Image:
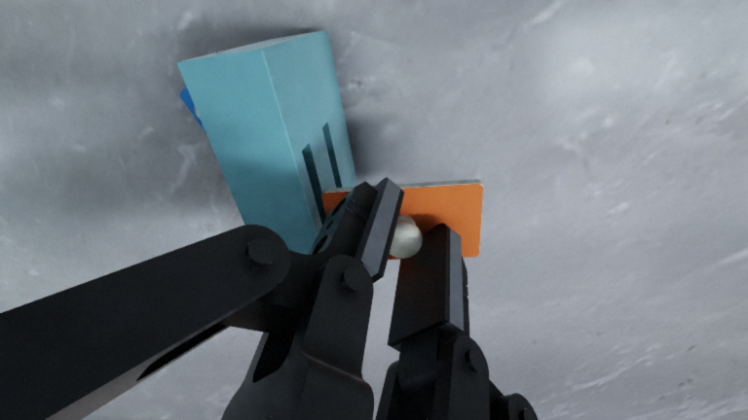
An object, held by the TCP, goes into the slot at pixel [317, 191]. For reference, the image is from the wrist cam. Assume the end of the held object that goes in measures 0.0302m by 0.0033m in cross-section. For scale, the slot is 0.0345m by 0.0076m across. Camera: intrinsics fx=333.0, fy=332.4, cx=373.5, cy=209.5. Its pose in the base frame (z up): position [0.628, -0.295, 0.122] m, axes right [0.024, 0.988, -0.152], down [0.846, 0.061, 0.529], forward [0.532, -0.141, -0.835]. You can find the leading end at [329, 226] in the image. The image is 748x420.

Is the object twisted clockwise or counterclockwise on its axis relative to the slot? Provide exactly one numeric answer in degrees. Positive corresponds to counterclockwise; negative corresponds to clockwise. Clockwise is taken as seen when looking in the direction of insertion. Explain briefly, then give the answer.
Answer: Across its leading end, its midline runs from [321, 190] to [336, 258]
Matched to the slot, that would run from [321, 190] to [336, 258]
So it's rolled about 0°
Answer: 0
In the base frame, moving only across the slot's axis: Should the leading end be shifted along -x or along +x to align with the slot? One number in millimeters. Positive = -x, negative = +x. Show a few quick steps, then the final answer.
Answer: Move down in the image ≈ -12.9 mm, along [0.85, 0.11, 0.51]
Move farther from the camera ≈ -2.0 mm, along [0.51, 0.06, -0.86]
x: -12.9 × 0.85 + -2.0 × 0.51 = -12.0 mm
Answer: 12.0
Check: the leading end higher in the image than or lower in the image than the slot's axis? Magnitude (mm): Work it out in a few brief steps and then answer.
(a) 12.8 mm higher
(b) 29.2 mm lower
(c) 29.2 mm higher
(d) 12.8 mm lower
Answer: Leading end at [329, 226], slot at [317, 191]
Gap along the axis ≈ 3.1 mm
Pushed straight in, it lands at [321, 227]
Its miss has a component of 35.3 px down in the image
Scale that way ≈ 2.75 px/mm
Offset = 35.3 / 2.75 = 12.8 mm
Answer: d
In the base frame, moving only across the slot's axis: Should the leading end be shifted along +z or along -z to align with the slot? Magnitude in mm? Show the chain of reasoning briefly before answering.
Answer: Move down in the image ≈ -12.9 mm, along [0.85, 0.11, 0.51]
Move farther from the camera ≈ -2.0 mm, along [0.51, 0.06, -0.86]
z: -12.9 × 0.51 + -2.0 × -0.86 = -4.9 mm
Answer: 4.9 mm -z
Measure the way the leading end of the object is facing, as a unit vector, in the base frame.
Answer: [0.10, -0.99, 0.06]
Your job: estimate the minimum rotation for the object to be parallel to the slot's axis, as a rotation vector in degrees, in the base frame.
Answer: [3, 0, 2]
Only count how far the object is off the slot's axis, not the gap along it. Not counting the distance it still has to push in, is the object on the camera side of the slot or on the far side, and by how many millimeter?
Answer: On the far side, 2.0 mm.
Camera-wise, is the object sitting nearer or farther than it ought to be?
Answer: farther
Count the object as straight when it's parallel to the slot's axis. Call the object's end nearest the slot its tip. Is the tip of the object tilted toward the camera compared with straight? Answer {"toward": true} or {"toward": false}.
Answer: {"toward": true}
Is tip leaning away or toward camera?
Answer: toward
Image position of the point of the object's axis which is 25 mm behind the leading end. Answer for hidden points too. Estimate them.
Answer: [398, 223]
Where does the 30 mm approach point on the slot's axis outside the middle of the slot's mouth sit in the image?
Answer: [400, 186]
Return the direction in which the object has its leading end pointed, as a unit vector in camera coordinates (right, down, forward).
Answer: [-0.99, 0.05, 0.14]
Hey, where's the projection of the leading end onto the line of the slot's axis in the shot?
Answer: [325, 191]
